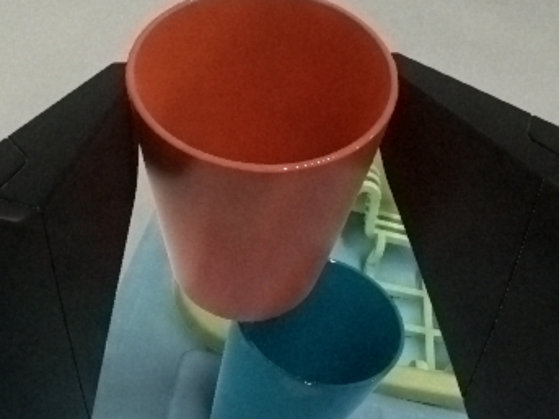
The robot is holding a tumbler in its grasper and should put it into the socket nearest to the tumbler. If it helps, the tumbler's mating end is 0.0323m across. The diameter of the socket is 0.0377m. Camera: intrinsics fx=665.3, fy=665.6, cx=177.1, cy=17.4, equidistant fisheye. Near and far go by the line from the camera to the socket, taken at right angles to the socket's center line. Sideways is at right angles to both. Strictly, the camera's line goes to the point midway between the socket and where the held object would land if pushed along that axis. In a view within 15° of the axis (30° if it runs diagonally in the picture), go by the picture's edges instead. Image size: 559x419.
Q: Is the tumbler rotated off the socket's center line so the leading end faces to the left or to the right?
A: Right
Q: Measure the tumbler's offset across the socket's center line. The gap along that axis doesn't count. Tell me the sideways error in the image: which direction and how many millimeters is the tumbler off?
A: Left, 20.3 mm
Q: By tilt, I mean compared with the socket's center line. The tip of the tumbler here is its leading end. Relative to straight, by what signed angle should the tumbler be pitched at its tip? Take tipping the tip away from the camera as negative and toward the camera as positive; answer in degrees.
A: +15°
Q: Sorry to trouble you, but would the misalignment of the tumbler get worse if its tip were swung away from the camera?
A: Yes
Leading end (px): (246, 257)
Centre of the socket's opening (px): (322, 316)
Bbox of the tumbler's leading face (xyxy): [170, 198, 320, 323]
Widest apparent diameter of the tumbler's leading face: 150 px
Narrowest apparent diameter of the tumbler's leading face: 124 px
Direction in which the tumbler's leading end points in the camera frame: [0.03, 0.80, 0.60]
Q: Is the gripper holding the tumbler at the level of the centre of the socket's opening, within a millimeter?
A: No
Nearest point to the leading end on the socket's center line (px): (346, 267)
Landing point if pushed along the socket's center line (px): (228, 308)
